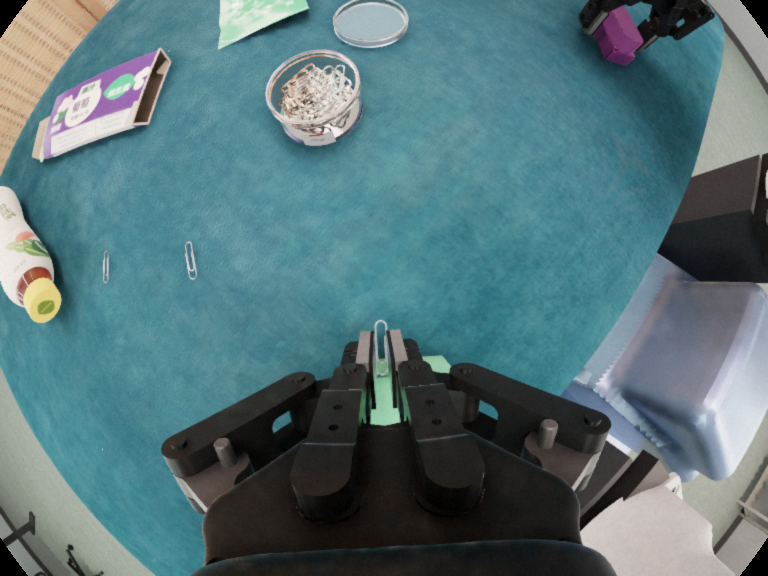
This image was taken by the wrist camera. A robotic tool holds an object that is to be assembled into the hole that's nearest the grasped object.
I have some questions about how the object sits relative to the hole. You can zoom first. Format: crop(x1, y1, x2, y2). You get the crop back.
crop(330, 310, 440, 420)
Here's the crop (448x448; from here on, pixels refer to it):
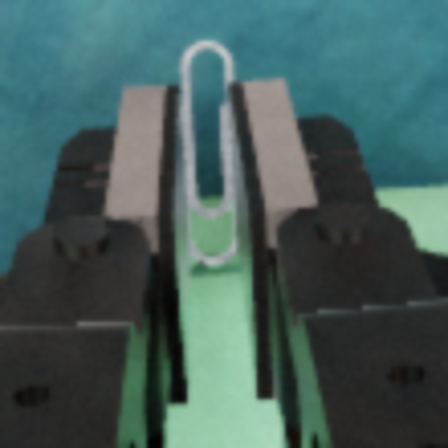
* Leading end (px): (214, 264)
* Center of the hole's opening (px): (227, 258)
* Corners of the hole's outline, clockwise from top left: (181, 254), (272, 250), (274, 263), (180, 266)
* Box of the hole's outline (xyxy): [180, 250, 274, 266]
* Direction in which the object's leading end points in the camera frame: [0.06, 1.00, -0.05]
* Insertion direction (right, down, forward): [0.04, 1.00, 0.02]
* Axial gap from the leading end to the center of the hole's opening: 2 mm
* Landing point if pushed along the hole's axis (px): (215, 278)
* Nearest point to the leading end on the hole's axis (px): (226, 245)

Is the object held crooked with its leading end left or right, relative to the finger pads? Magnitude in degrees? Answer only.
0 degrees

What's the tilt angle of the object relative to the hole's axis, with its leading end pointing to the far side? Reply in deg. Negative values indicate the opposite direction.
-4

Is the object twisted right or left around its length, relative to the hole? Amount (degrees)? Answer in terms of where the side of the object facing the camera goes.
Unclear from this view: somewhere between 20 degrees left and 13 degrees right. I'd look again from closer, or from another side.

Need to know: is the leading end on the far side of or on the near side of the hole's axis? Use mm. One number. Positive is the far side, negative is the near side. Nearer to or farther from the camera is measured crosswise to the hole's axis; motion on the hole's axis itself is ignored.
-8

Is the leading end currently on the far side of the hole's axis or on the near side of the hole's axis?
Near side

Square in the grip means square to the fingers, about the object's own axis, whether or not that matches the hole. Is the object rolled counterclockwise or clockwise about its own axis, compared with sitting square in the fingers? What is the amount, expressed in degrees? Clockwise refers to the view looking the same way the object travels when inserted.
Unclear from this view: probably between 6 degrees clockwise and 27 degrees counterclockwise. I'd look again from closer, or from another side.
